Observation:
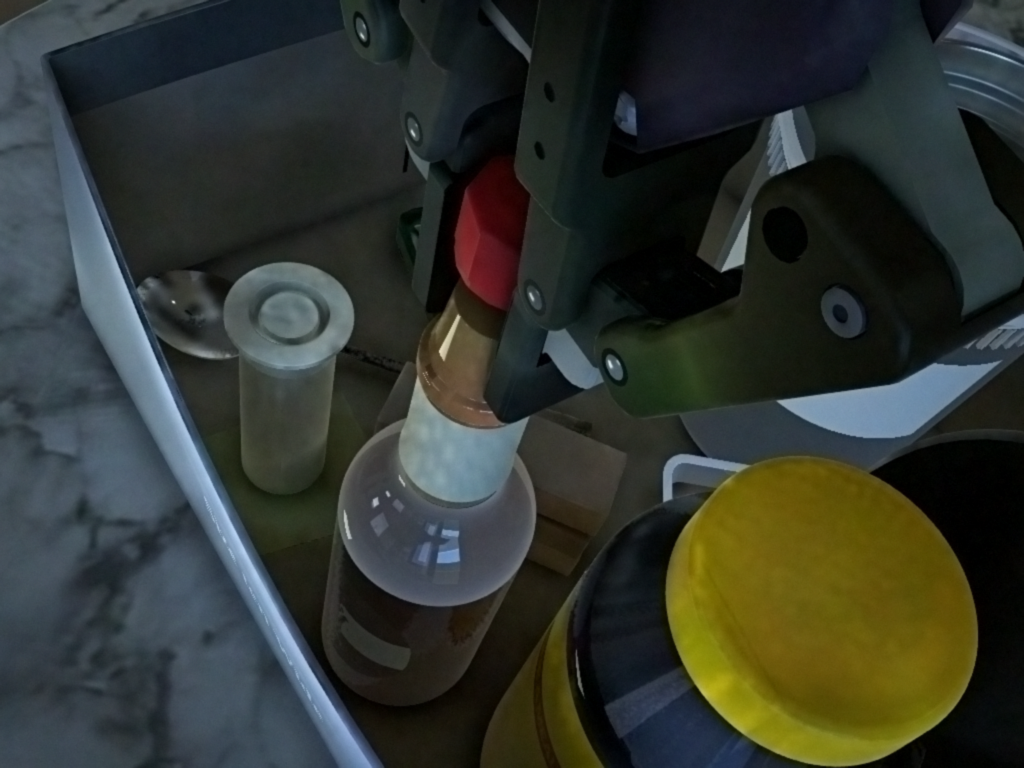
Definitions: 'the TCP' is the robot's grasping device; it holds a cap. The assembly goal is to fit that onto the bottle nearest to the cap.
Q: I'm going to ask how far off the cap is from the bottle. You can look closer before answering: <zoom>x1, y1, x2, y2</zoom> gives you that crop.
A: <zoom>410, 180, 600, 370</zoom>
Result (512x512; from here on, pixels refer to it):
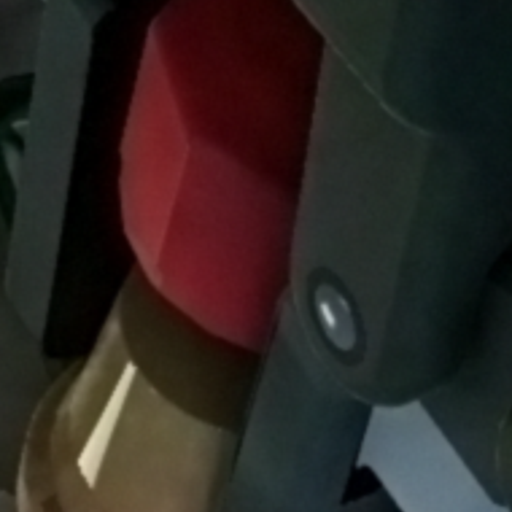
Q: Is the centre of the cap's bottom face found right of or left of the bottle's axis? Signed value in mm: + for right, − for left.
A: 0.6
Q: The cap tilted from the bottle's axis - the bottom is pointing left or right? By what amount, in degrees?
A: 1° left
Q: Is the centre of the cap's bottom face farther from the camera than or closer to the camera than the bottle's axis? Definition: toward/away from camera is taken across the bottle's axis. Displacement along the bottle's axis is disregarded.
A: Farther
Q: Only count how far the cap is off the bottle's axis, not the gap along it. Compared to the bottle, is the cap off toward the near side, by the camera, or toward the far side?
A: Toward the far side, 3.1 mm.
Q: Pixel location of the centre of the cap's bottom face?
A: (298, 216)
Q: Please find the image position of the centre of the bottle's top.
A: (254, 324)
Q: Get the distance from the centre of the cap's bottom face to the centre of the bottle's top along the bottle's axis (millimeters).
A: 8.1
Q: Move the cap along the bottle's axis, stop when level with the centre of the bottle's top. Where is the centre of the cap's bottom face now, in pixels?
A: (273, 292)
